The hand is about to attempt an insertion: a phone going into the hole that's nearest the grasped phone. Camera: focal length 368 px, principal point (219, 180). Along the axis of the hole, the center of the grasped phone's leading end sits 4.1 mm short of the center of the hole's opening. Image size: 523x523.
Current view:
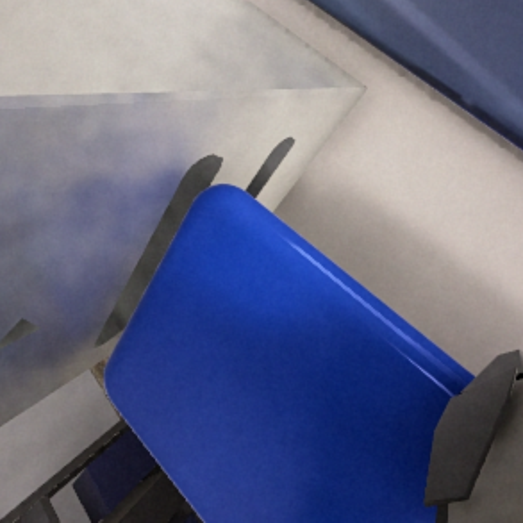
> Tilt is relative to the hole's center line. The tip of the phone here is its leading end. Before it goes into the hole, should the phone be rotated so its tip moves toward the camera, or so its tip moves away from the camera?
It should be rotated so its tip moves toward the camera.

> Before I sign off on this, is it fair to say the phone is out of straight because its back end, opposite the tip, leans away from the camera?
No

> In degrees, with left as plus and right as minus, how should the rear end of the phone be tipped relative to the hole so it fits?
+6°

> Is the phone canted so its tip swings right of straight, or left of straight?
Left

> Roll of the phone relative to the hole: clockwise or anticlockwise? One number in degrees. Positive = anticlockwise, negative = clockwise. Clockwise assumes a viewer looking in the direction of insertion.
-7

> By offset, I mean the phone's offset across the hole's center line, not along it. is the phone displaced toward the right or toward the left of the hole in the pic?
toward the left

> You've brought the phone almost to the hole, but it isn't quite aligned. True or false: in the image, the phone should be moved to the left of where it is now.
False
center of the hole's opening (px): (147, 269)
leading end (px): (147, 289)
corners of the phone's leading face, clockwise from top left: (196, 185), (213, 180), (113, 361), (96, 373)
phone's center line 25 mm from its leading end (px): (219, 365)
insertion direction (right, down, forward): [-0.65, -0.67, 0.36]
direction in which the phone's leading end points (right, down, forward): [-0.72, -0.59, 0.35]
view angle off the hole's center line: 72°
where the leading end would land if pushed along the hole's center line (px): (138, 276)
